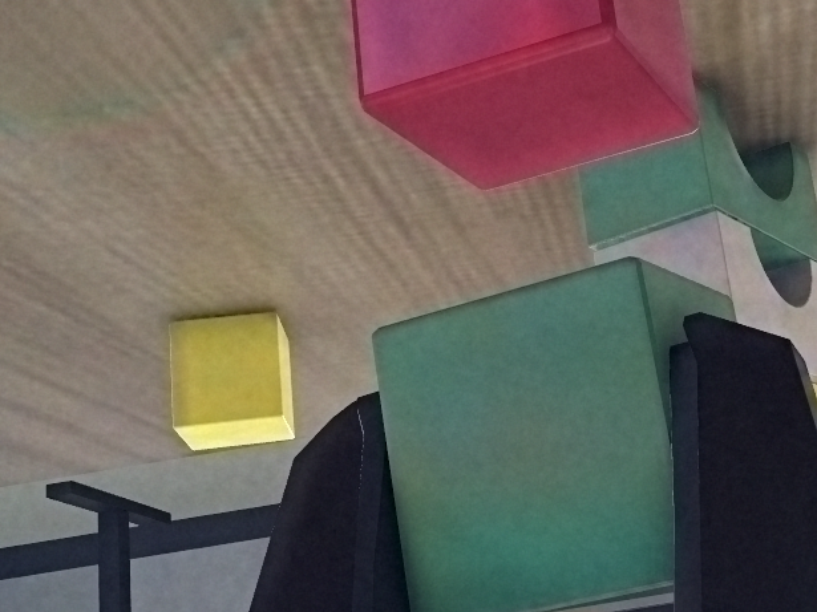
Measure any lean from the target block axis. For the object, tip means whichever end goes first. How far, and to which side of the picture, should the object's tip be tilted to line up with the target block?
3° to the right
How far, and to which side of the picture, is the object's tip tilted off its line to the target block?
3° to the left
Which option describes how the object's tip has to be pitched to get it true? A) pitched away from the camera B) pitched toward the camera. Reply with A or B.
A
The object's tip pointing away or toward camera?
toward
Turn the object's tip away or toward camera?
away
